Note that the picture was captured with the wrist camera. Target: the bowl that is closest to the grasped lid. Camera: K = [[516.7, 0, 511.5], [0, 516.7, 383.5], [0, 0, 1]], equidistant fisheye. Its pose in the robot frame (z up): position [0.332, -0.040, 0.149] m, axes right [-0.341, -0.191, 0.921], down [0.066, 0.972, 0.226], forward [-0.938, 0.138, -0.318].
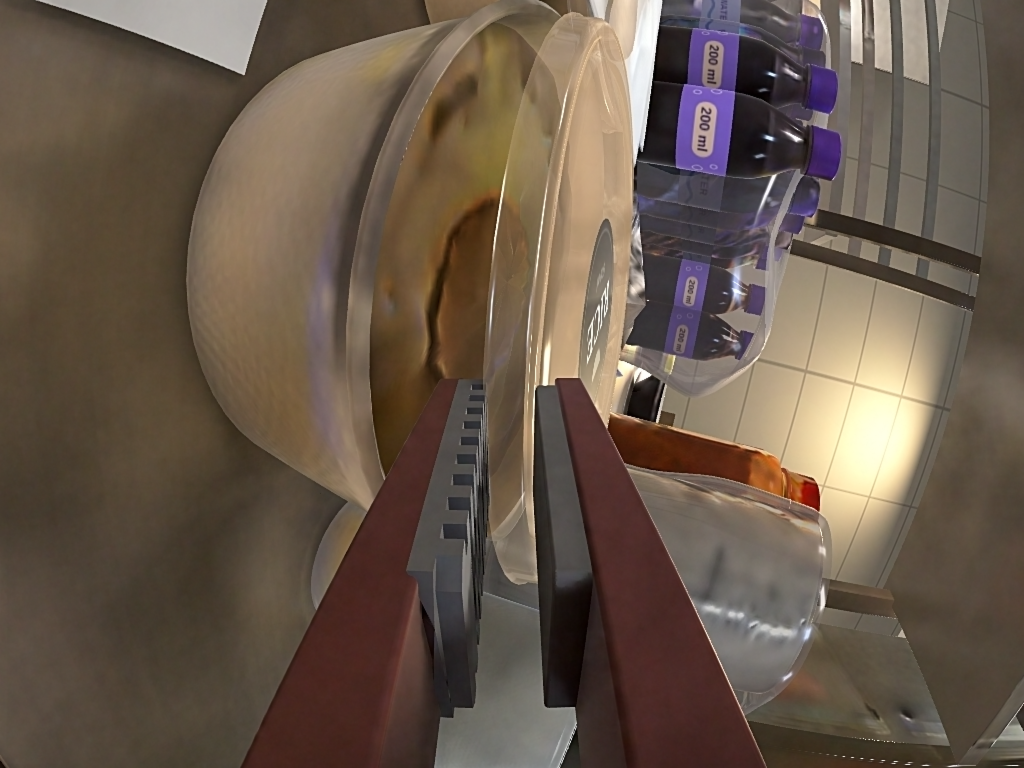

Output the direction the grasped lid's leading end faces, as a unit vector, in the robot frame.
[0.06, 0.08, -0.99]

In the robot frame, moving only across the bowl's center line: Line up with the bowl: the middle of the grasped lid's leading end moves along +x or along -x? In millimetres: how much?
8.6 mm +x

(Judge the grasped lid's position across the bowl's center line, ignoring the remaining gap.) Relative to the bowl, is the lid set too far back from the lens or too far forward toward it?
Too far back from the lens, 8.5 mm.

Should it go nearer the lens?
Yes

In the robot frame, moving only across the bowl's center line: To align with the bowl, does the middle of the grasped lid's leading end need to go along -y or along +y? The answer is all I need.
-y

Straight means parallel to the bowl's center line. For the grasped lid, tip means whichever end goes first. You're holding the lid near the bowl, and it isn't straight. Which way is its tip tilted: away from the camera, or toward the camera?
toward

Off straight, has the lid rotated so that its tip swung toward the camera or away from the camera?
Toward the camera

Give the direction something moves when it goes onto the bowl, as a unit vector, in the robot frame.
[0.00, 0.00, -1.00]

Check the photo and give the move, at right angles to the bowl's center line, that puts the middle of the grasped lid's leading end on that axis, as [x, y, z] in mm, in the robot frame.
[8.6, -1.1, 0.0]

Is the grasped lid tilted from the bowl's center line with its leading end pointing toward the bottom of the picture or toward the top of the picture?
down

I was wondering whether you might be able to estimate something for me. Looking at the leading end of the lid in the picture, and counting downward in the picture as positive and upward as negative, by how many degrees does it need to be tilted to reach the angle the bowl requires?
-4.7°
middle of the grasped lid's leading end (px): [581, 301]
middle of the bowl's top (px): [536, 287]
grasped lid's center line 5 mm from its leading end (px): [599, 304]
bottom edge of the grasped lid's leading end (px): [550, 553]
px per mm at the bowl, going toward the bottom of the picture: 3.8
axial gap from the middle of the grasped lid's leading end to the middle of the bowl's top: 10.5 mm
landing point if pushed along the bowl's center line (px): [545, 295]
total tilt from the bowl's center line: 5.9°
